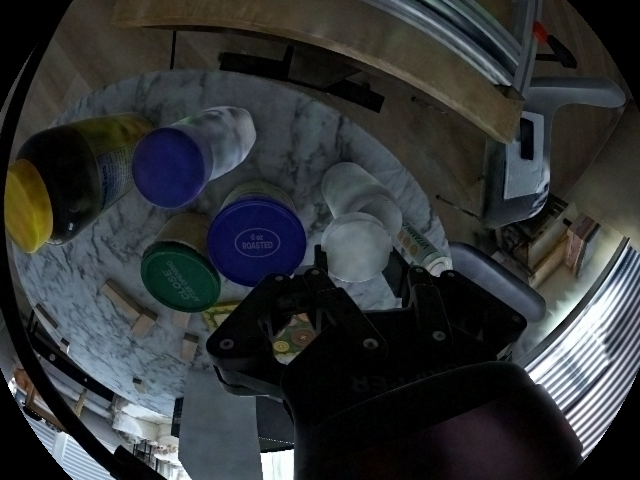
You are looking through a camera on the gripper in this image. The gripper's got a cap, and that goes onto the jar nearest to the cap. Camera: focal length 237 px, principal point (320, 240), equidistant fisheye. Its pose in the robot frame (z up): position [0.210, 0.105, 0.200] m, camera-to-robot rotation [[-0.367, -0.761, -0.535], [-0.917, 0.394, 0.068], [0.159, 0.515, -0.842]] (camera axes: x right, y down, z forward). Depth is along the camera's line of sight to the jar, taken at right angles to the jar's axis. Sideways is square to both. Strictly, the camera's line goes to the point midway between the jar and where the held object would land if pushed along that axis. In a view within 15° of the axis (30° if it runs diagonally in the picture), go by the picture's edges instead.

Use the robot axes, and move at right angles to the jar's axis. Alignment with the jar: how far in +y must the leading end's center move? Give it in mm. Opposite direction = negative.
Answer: -20.5

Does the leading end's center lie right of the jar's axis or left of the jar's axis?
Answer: left

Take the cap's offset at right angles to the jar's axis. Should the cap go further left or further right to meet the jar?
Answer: right

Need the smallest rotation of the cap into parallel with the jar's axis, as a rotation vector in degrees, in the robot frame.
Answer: [5, -8, 0]

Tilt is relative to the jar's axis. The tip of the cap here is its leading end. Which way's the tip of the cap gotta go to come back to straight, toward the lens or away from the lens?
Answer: Toward

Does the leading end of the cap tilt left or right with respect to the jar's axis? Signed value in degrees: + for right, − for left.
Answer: 3

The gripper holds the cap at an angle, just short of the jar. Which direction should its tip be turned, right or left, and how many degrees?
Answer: Left, 3 degrees

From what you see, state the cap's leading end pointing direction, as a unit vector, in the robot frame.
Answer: [-0.14, -0.08, -0.99]

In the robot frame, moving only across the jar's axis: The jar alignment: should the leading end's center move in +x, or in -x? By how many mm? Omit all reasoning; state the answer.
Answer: +x, 1.0 mm

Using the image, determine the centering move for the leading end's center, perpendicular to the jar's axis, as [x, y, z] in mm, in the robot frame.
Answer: [1.0, -20.5, 0.0]
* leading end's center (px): (354, 243)
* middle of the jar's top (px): (377, 226)
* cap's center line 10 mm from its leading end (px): (357, 250)
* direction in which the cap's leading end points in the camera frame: [-0.03, -0.43, 0.90]
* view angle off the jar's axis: 36°
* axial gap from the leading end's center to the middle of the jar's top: 7.5 mm
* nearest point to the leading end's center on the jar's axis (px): (381, 231)
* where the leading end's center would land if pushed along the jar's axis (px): (352, 238)
